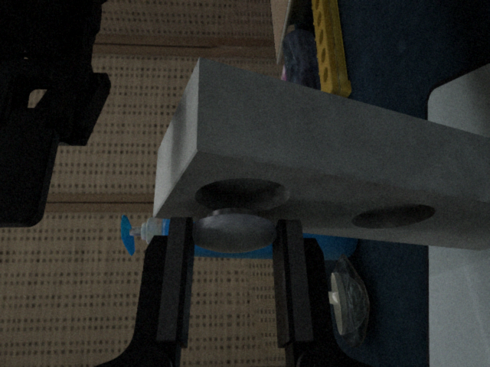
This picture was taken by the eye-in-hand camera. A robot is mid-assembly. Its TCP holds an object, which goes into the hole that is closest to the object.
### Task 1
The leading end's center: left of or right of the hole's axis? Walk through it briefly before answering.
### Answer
Leading end at (233, 218), hole at (242, 197)
Gap along the axis ≈ 2.7 mm
Pushed straight in, it lands at (233, 211)
Its miss has a component of 9.6 px left
Scale that way ≈ 2.94 px/mm
Offset = 9.6 / 2.94 = 3.3 mm
Answer: left
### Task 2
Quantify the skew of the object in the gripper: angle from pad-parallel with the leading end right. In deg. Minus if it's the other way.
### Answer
-1
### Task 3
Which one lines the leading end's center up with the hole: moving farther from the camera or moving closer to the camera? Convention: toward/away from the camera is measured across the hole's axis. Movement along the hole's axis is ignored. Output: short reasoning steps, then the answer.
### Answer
Leading end at (233, 218), hole at (242, 197)
Gap along the axis ≈ 2.7 mm
Pushed straight in, it lands at (233, 211)
Its miss has a component of 13.6 px farther from the camera
Scale that way ≈ 1.01 px/mm
Offset = 13.6 / 1.01 = 13.5 mm
Answer: closer
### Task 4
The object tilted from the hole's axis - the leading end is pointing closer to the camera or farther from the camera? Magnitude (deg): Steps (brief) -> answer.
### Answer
Leading end at (233, 218)
10 mm back along its center line: (233, 245)
If it were straight, that would be at (233, 246)
The difference has a component of 0.5 px closer to the camera
At about 0.7 px/mm, that's 0.5 / 0.7 = 0.7 mm
Its tail end leans asin(0.7 / 10) = 4° that way, so its leading end points farther from the camera
Answer: farther, 4°
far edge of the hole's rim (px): (242, 212)
